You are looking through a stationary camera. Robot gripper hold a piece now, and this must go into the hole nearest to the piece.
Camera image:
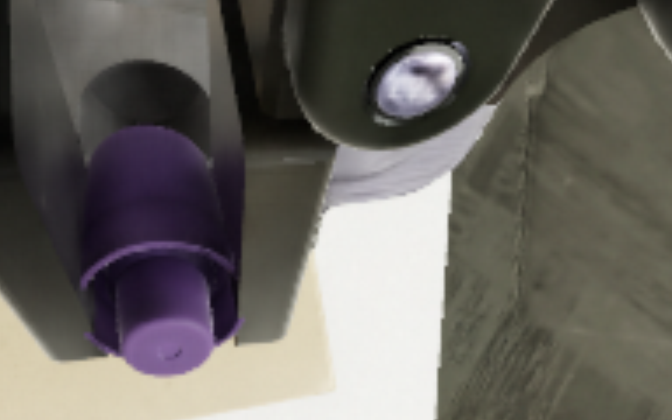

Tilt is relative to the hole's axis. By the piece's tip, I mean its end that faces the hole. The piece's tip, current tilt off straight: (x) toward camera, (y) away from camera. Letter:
y
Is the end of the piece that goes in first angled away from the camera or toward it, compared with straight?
away
